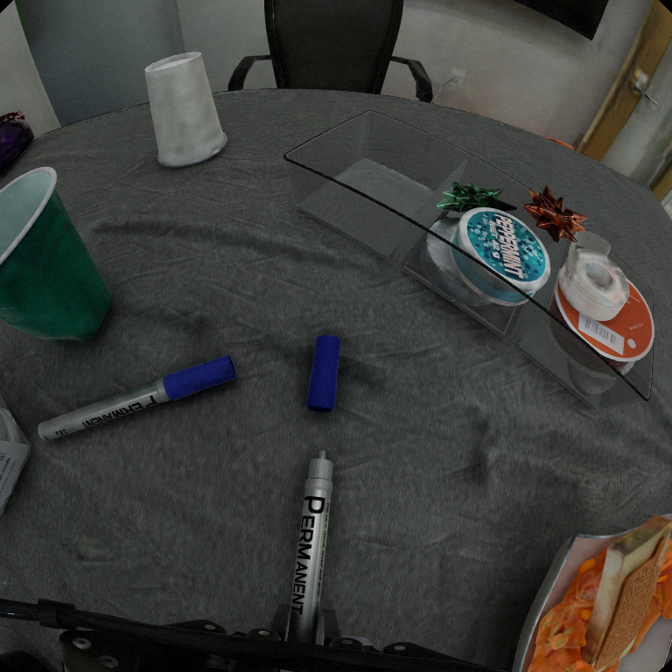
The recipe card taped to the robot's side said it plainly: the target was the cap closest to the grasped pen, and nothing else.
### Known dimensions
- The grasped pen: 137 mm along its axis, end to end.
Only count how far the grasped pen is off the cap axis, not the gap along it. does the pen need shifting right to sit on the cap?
no
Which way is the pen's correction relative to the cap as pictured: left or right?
Left
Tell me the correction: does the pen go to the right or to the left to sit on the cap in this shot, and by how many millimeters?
To the left, 4.7 millimeters
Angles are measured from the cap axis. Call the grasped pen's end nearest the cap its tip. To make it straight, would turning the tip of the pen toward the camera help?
Yes
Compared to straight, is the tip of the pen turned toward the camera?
No
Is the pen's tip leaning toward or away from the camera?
It's leaning away from the camera.
